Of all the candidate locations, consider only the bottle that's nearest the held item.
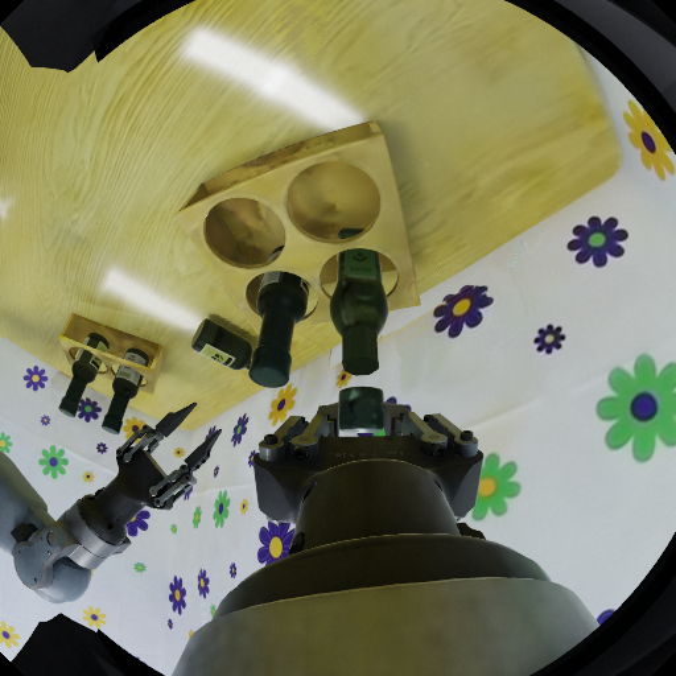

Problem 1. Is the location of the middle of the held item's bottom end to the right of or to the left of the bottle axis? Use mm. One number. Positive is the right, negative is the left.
-0.3
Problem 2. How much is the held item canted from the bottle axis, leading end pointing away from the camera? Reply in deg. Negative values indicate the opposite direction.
-15
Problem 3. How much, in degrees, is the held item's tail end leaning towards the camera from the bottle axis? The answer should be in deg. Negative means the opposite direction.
-15
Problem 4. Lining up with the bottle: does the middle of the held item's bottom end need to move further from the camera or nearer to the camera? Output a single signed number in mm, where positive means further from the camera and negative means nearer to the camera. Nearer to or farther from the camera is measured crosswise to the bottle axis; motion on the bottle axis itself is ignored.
-15.4
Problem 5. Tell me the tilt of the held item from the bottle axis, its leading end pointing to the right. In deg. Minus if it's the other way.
0
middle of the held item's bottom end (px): (361, 390)
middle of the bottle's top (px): (360, 366)
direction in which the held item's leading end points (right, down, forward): [0.01, -0.92, 0.40]
